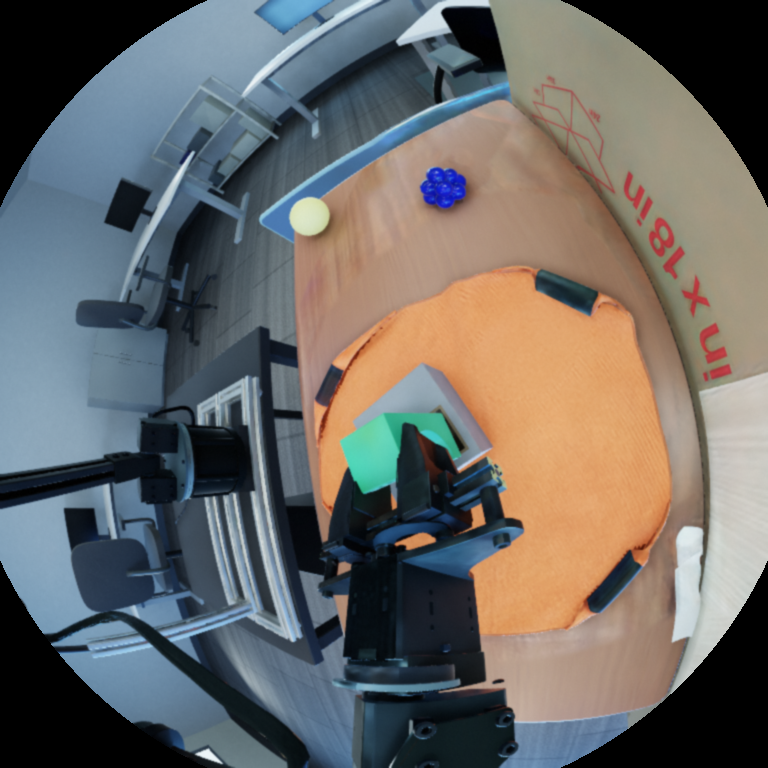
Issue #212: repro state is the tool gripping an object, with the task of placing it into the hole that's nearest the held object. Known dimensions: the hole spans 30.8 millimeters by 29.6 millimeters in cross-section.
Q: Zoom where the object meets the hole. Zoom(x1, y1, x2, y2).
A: zoom(330, 370, 480, 520)
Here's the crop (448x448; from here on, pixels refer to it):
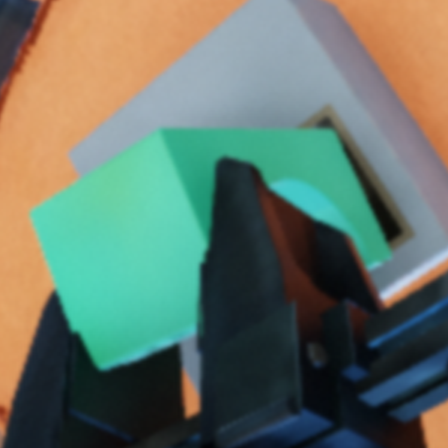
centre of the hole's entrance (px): (307, 214)
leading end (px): (304, 224)
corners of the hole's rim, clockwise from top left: (219, 196), (327, 115), (403, 232), (287, 310)
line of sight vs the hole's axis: 22.1°
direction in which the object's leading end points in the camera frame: [0.59, 0.09, 0.80]
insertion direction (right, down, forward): [0.52, 0.12, 0.84]
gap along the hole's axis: 3.9 mm
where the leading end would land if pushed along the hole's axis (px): (311, 222)
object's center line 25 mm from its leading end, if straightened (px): (252, 232)
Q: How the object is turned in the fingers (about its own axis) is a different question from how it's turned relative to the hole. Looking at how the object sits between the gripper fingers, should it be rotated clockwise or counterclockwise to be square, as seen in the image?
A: Counterclockwise
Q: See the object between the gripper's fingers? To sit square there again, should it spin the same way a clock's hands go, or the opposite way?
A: It should spin the opposite way to a clock's hands, by 5.8°.
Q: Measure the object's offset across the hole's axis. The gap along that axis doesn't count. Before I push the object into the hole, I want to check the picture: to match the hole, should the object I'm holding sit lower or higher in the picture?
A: higher
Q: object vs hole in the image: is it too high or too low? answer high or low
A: low
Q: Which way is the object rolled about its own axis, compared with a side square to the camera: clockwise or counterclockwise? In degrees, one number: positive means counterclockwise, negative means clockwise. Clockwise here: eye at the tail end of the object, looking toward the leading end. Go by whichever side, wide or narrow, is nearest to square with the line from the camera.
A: 14.7
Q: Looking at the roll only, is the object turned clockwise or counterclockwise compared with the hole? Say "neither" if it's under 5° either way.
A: clockwise
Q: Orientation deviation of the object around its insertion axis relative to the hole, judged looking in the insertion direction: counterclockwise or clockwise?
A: clockwise
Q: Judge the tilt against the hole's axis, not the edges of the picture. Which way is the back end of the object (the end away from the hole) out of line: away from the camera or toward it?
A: Away from the camera
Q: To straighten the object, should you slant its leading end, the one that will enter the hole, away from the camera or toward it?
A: away
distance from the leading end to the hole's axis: 2.0 mm
